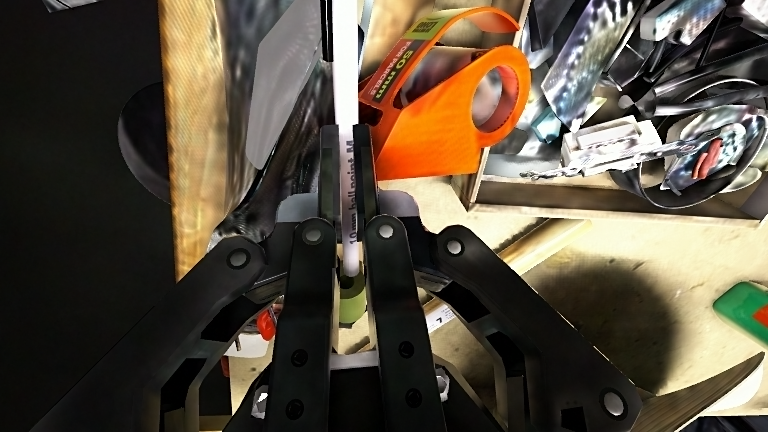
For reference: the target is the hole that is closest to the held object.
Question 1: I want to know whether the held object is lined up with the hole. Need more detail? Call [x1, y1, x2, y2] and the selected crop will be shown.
[290, 220, 390, 320]
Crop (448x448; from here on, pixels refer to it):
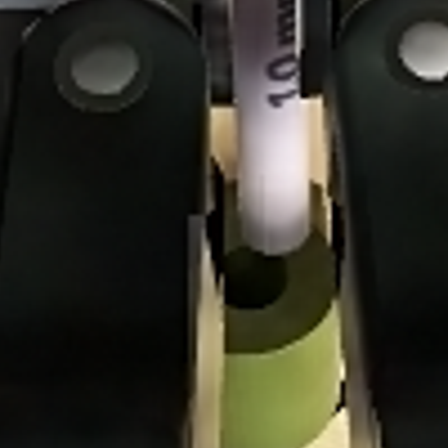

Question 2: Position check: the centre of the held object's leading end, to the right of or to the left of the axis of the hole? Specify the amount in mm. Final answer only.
3.4 mm right

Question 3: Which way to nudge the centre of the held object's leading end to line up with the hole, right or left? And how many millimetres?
3.4 mm left

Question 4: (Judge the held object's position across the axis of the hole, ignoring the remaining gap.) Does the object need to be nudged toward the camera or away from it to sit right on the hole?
Away from it

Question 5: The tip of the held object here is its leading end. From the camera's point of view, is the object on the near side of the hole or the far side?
The near side.
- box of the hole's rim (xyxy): [211, 245, 289, 310]
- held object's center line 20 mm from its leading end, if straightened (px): [269, 117]
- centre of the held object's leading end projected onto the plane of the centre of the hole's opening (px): [279, 298]
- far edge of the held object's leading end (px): [273, 203]

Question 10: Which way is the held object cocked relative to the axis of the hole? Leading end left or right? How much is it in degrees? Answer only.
1 degree left
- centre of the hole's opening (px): [250, 277]
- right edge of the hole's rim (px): [289, 273]
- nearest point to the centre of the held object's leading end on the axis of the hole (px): [245, 208]
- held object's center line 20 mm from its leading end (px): [272, 108]
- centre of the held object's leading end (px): [275, 229]

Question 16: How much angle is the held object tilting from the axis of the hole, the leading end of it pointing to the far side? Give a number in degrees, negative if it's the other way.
-4

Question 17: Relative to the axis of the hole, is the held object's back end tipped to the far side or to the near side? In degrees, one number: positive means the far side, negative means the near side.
4
